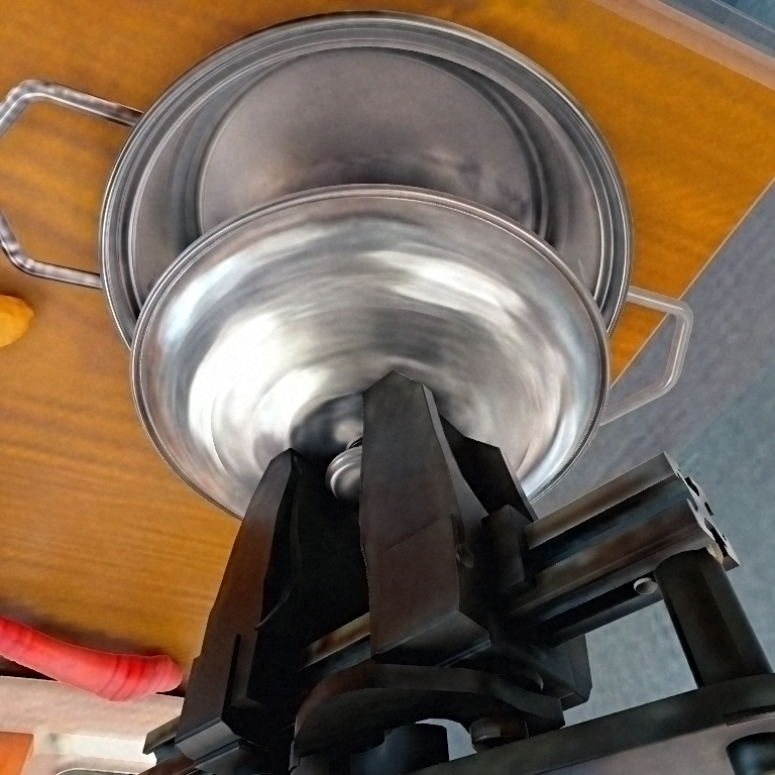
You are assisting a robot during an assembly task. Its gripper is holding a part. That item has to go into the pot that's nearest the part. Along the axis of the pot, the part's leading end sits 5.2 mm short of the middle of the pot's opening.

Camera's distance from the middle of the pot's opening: 12.8 cm
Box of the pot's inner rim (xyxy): [110, 28, 623, 472]
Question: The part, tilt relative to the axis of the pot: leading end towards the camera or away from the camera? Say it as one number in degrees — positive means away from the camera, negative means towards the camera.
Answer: 0
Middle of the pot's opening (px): [369, 305]
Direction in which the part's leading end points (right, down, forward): [-0.01, -0.66, 0.75]
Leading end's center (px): [374, 398]
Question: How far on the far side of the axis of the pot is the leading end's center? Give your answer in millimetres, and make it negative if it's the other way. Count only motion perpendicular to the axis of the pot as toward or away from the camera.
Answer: 19.6
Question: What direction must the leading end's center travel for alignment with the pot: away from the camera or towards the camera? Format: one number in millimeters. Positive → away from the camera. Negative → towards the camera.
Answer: -19.6
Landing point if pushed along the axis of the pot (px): [373, 382]
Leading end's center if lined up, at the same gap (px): [370, 320]
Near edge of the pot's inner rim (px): [362, 23]
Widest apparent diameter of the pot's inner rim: 514 px
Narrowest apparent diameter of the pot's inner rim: 444 px
